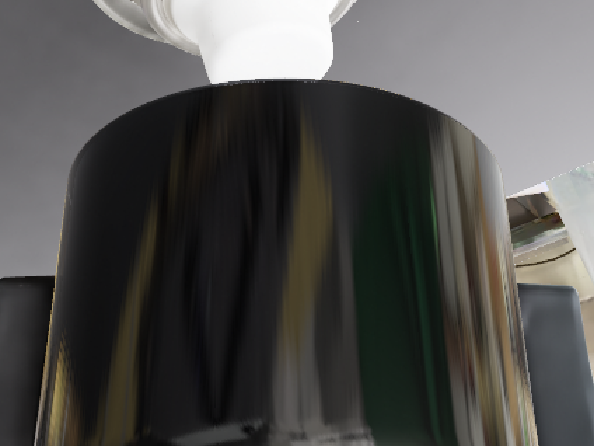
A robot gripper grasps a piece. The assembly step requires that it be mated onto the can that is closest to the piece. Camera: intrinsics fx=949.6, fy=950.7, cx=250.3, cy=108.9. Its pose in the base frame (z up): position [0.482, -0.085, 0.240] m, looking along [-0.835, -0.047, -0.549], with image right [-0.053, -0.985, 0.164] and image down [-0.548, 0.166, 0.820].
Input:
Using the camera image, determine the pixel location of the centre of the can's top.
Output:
[271, 68]

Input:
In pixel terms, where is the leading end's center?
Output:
[283, 206]

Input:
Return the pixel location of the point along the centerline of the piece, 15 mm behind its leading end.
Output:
[284, 320]

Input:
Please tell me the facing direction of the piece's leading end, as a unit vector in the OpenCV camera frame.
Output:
[0.02, -0.82, 0.58]

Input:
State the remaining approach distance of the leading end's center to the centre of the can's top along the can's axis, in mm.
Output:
21 mm

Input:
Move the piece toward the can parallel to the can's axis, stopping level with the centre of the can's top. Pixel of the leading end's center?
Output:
[255, 73]

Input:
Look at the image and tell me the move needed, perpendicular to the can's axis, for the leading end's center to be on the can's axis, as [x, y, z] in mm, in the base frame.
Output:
[0.4, -2.2, 0.0]

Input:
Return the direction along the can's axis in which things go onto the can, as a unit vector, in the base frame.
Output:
[0.00, 0.00, -1.00]

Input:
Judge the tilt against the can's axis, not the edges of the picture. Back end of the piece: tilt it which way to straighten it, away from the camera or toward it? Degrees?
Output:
Away from the camera, 3.0°

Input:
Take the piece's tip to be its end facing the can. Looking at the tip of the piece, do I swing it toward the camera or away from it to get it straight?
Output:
Toward

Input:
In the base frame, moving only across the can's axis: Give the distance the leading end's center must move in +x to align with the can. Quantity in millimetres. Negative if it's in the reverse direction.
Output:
0

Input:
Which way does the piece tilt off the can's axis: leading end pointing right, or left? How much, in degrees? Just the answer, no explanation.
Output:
10.2° right

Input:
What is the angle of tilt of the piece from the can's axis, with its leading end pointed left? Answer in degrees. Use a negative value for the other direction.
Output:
-10.2

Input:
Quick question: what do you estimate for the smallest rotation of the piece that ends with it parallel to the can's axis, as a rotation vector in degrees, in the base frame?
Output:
[10, -2, 0]

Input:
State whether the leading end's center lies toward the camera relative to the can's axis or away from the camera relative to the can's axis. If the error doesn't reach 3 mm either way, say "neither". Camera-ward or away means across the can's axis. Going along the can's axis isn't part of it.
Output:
neither

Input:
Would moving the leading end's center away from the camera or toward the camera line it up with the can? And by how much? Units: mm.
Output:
0 mm
